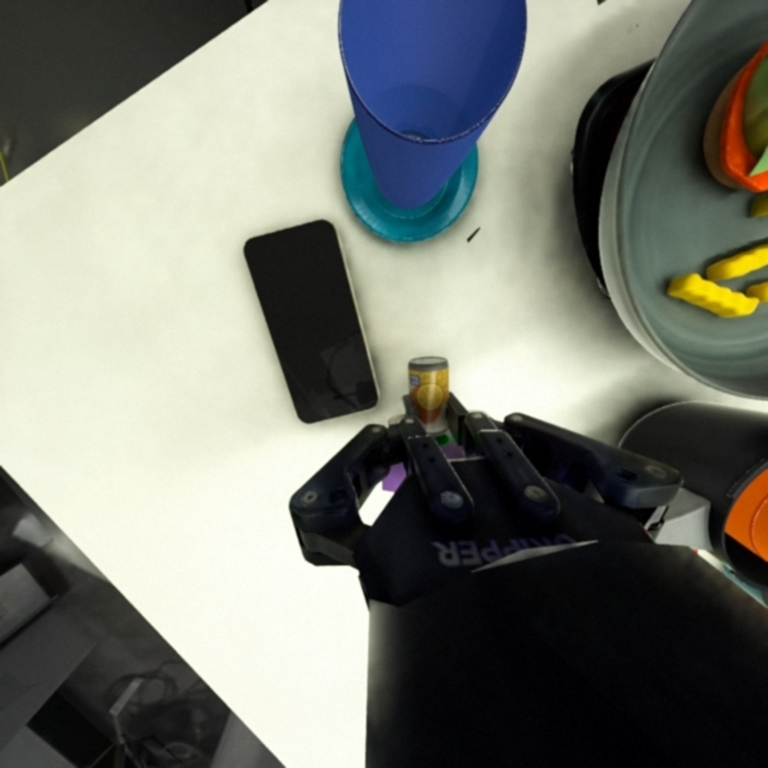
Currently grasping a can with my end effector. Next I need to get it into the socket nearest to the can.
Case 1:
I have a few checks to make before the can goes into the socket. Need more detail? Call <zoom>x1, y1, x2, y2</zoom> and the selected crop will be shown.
<zoom>340, 340, 500, 500</zoom>
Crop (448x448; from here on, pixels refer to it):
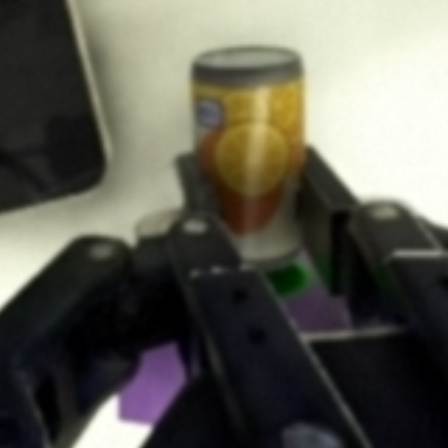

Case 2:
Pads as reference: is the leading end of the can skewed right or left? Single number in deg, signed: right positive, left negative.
0

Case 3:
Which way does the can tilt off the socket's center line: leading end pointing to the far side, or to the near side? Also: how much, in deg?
7° to the far side

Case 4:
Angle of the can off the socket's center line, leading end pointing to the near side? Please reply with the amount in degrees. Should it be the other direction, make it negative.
-7

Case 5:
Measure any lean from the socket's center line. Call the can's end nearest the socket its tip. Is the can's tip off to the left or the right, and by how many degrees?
The right, 4°

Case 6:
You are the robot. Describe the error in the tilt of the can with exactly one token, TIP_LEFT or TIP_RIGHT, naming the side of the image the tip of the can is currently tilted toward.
TIP_RIGHT

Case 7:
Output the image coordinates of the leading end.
(250,247)

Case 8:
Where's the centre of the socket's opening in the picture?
(248,270)

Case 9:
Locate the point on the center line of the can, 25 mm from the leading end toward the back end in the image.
(248,157)

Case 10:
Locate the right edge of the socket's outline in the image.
(304,276)

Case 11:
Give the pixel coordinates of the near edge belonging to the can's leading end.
(249,273)

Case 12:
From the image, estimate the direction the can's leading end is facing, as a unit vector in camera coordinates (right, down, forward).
[0.07, 0.96, 0.28]

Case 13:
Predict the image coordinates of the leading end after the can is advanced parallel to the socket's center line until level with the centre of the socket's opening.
(249,270)
